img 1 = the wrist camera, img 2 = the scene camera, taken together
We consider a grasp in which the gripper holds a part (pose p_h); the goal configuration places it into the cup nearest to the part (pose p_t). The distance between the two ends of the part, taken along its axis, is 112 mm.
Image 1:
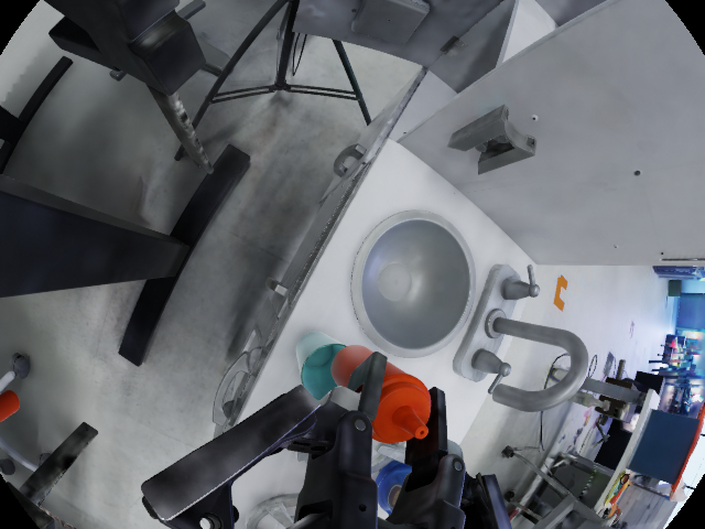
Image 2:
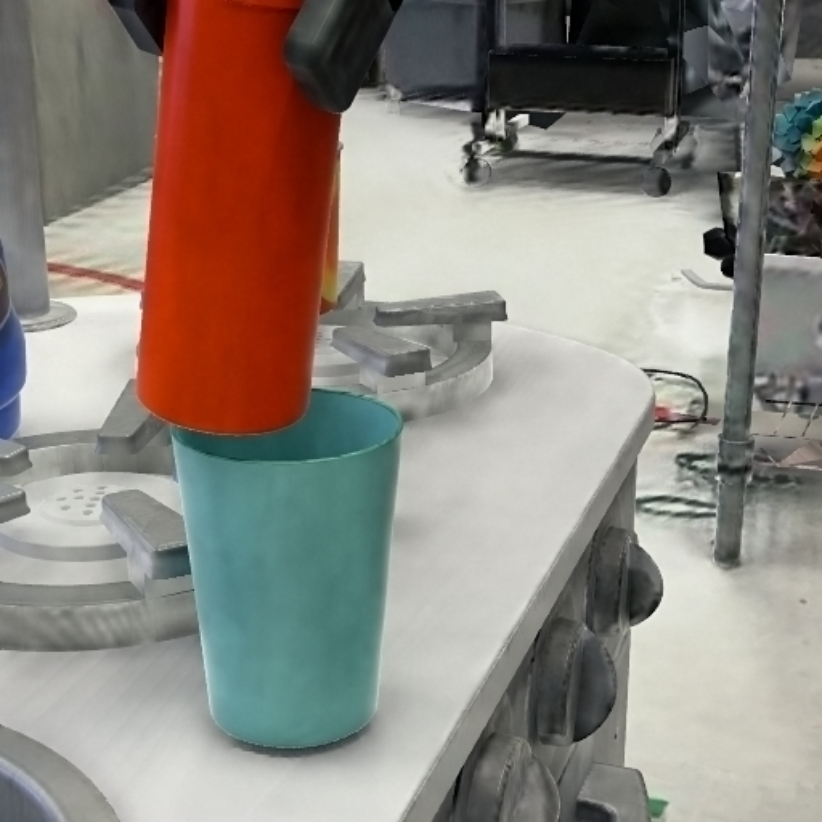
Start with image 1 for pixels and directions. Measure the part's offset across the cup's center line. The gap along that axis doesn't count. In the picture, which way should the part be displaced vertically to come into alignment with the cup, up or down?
Down
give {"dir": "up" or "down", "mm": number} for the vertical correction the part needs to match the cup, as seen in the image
{"dir": "down", "mm": 7}
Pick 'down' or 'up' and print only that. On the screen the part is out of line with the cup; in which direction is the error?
up
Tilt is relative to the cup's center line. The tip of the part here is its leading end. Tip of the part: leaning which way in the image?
Right
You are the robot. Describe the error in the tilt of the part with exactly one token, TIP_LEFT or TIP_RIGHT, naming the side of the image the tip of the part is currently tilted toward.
TIP_RIGHT
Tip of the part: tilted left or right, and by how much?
Right by 6°
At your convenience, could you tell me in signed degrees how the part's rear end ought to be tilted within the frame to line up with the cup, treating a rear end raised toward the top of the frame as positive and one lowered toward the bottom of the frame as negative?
-6°
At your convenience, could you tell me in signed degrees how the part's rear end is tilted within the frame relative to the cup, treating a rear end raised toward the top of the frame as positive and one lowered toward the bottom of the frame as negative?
+6°
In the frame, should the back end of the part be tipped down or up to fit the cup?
down
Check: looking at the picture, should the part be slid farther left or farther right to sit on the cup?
Farther left
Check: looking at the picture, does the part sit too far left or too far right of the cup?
Too far right
